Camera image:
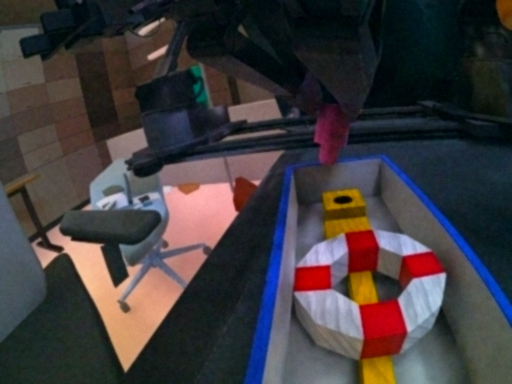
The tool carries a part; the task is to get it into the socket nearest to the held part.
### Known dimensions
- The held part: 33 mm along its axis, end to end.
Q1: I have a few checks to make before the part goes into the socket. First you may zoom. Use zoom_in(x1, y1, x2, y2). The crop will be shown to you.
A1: zoom_in(250, 80, 400, 230)
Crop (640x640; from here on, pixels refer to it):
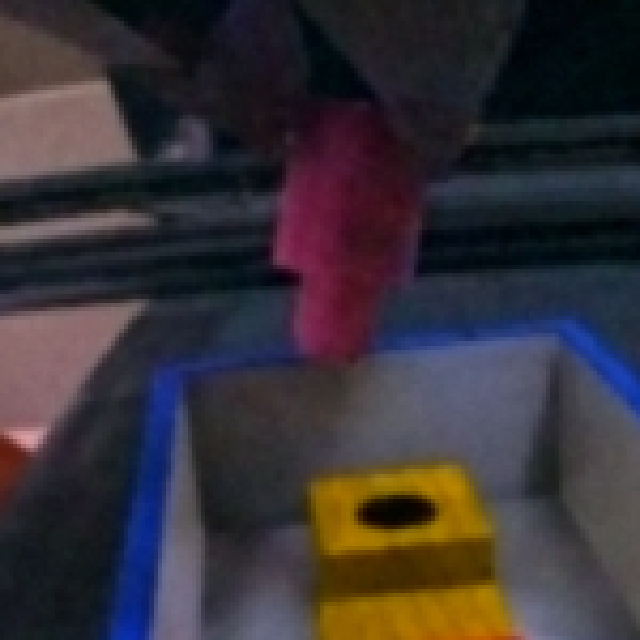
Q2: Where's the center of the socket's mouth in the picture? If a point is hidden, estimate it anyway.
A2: (396, 506)
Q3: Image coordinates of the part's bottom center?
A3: (329, 357)
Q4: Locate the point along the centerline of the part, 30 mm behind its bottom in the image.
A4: (363, 132)
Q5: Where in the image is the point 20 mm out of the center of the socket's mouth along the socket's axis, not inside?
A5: (386, 362)
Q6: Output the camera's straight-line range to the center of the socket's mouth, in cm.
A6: 14.6 cm
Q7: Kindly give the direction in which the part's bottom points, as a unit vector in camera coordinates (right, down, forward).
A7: [-0.10, 0.94, 0.31]
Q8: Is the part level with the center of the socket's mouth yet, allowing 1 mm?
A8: No
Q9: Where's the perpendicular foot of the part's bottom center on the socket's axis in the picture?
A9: (387, 369)
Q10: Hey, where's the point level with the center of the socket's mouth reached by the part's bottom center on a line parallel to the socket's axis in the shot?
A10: (341, 488)
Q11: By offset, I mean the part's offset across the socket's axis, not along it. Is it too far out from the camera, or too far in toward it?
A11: Too far out from the camera, 6.8 mm.
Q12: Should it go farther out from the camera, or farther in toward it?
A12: Farther in toward the camera, 6.8 mm.
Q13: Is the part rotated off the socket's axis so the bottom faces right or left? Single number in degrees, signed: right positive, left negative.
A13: -15.2
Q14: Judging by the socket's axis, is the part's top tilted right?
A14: Yes
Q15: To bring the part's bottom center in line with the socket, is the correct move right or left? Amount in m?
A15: Right, 0.0074 m
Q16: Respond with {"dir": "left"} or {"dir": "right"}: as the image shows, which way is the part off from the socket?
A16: {"dir": "left"}
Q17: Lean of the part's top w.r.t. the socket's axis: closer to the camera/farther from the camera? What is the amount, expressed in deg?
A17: Farther, 8.7°
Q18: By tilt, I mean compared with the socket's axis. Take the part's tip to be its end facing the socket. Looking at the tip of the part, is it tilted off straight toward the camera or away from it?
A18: Toward
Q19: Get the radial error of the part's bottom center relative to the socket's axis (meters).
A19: 0.0101 m
